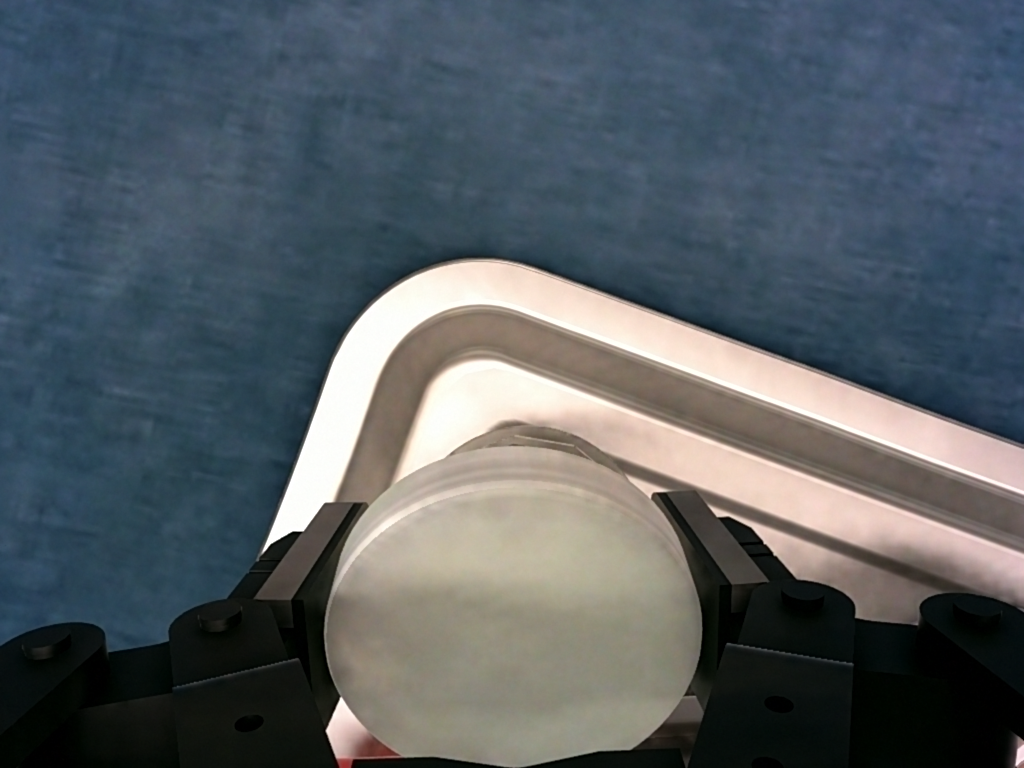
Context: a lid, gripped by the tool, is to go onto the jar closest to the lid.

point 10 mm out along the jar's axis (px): x=521, y=567
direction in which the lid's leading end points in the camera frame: [-0.02, -0.41, 0.91]
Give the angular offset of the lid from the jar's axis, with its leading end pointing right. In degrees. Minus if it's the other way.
-4
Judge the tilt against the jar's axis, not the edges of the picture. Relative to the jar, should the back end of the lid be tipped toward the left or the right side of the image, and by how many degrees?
Toward the left side, 4 degrees
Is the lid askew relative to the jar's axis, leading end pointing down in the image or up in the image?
up
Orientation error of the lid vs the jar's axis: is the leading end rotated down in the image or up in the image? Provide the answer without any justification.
up
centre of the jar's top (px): x=524, y=558
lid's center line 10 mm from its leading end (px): x=513, y=645
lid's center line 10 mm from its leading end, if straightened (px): x=508, y=615
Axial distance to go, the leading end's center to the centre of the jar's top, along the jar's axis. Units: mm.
Can't tell exactly when looking along the axis: roughly 35 to 53 mm. A look from the side would settle it.
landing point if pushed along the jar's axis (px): x=524, y=558
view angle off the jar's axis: 10 degrees
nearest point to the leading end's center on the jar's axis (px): x=511, y=599
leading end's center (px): x=512, y=599
